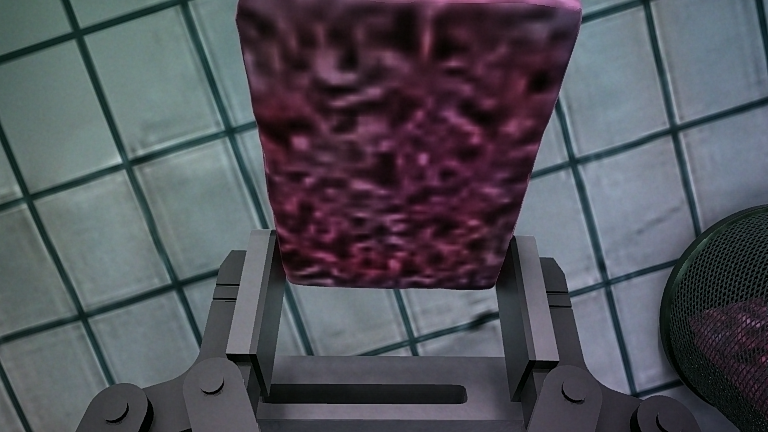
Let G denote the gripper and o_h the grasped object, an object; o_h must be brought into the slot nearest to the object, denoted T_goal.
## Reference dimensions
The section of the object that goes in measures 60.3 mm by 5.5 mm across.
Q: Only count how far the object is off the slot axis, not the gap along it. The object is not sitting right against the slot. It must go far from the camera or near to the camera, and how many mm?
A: Near to the camera, by 17 mm.
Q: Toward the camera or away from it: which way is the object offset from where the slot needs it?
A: Away
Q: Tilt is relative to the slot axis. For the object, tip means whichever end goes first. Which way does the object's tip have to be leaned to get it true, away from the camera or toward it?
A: Toward
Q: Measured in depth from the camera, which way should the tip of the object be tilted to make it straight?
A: Toward the camera
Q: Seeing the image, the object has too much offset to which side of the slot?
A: The right
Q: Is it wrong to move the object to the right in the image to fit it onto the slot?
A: Yes
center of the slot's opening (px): (363, 393)
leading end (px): (392, 283)
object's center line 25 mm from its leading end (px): (394, 229)
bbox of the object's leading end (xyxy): [293, 275, 492, 292]
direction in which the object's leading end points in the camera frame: [-0.02, 0.64, 0.77]
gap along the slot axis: 30 mm
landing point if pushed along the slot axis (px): (389, 349)
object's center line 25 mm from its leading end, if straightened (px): (394, 216)
